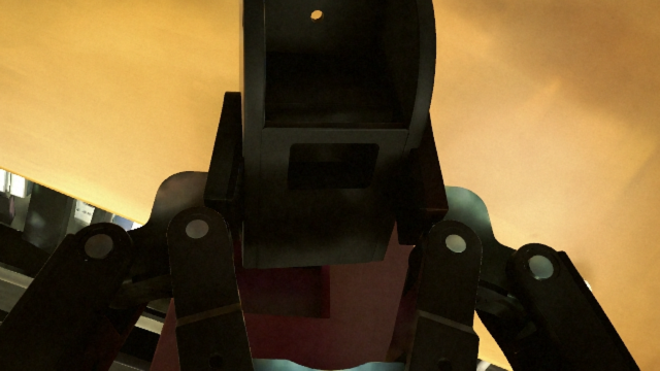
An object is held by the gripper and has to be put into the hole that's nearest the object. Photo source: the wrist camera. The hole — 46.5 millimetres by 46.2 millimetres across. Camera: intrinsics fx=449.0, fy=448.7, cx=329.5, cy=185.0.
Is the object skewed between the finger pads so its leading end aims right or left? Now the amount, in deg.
left, 2°
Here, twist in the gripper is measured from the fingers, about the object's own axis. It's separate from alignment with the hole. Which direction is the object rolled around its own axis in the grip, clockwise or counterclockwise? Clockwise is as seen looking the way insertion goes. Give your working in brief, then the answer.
Across its leading end, its midline runs from x=240, y=218 to x=367, y=214
Square in the fingers, that would run from x=241, y=211 to x=368, y=220
So it's rolled about 9° counterclockwise
Answer: counterclockwise
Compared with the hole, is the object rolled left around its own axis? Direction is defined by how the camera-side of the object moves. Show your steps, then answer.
Across its leading end, its midline runs from x=240, y=218 to x=367, y=214
Matched to the hole, that would run from x=241, y=210 to x=368, y=221
So it's rolled about 9° right
Answer: no
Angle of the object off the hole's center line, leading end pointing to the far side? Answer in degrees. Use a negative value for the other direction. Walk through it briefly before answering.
If it were straight, the object would be seen about 46° from end-on
It's seen about 46° from end-on
Its tail end leans 46 - 46 = 0°
Answer: 0
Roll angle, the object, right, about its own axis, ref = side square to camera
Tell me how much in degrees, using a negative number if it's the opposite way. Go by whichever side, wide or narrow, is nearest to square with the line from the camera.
13
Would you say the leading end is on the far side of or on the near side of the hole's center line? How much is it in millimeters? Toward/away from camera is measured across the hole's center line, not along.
near side, 4.6 mm
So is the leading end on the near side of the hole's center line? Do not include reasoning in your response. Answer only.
yes
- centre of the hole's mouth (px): x=273, y=264
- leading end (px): x=305, y=216
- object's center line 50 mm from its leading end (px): x=322, y=88
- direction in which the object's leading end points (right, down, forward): [-0.13, 0.76, 0.64]
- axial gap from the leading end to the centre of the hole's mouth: 33.7 mm
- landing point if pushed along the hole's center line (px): x=297, y=276
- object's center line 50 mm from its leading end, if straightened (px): x=324, y=88
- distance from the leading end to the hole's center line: 11.1 mm
